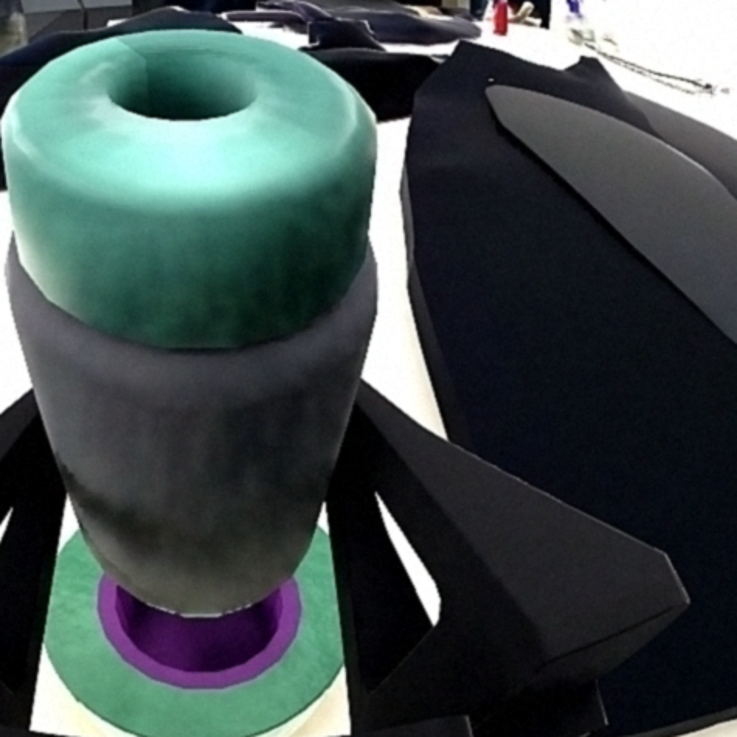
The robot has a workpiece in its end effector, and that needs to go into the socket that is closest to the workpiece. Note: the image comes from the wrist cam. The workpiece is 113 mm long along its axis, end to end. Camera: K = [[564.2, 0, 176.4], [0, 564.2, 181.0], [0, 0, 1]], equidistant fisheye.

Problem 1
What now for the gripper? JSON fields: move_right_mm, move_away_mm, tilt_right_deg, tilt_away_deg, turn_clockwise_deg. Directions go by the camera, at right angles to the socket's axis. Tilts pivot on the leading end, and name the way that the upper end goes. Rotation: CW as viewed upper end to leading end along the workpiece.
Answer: {"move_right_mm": -0.1, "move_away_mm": 5.3, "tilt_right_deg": 0, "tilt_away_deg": 11, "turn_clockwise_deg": 0}
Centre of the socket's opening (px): [198, 599]
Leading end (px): [196, 525]
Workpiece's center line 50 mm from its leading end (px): [195, 421]
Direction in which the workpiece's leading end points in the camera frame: [0.03, 0.83, 0.55]
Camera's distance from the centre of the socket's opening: 19.7 cm
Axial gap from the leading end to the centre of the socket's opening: 57 mm
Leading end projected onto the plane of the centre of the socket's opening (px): [199, 613]
